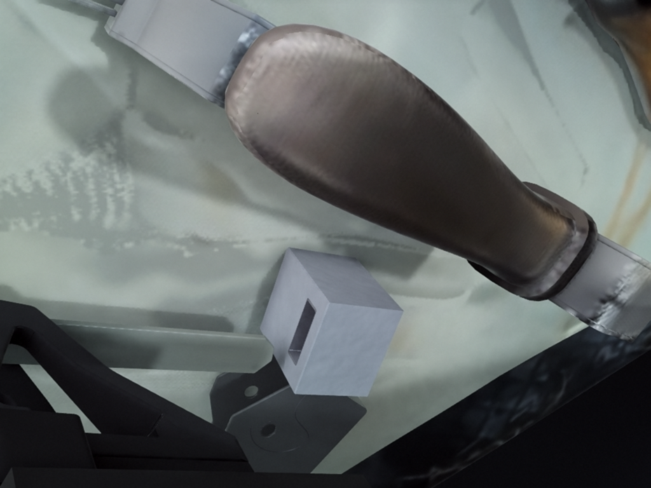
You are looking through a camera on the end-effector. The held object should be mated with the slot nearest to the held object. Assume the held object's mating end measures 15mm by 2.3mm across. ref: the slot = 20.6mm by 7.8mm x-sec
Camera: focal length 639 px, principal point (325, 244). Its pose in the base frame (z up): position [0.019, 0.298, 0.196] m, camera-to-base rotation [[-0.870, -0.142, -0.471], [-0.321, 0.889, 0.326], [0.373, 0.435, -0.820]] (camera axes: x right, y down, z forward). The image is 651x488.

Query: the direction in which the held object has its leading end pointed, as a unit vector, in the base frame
[-1.00, 0.02, -0.03]
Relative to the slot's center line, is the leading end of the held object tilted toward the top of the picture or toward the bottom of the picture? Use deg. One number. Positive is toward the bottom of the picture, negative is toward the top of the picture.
0
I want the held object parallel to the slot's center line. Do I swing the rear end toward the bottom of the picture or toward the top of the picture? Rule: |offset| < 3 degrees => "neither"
neither
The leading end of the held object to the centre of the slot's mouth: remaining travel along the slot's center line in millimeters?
5.7 mm
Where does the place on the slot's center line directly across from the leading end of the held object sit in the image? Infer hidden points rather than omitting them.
(286, 330)
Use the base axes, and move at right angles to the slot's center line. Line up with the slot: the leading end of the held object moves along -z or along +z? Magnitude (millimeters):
+z, 3.5 mm
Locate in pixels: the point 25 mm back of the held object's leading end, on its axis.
(203, 350)
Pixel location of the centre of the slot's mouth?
(301, 331)
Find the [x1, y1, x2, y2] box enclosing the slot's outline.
[288, 299, 315, 364]
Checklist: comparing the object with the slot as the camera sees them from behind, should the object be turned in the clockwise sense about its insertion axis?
No
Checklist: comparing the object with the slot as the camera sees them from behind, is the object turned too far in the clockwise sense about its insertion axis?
Yes
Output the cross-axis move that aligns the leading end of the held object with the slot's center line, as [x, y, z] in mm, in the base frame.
[0.0, -12.0, 3.5]
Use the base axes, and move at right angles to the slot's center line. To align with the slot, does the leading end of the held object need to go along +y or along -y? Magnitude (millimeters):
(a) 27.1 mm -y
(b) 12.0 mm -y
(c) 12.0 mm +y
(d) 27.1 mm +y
b
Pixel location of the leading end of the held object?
(272, 354)
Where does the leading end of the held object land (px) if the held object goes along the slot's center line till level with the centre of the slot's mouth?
(287, 355)
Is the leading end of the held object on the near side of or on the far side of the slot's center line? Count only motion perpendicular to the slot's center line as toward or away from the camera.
far side
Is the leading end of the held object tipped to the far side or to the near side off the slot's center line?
far side
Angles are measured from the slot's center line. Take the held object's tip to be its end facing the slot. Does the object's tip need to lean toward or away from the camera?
It needs to lean toward the camera.
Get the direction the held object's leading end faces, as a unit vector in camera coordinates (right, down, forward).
[0.85, 0.14, 0.50]
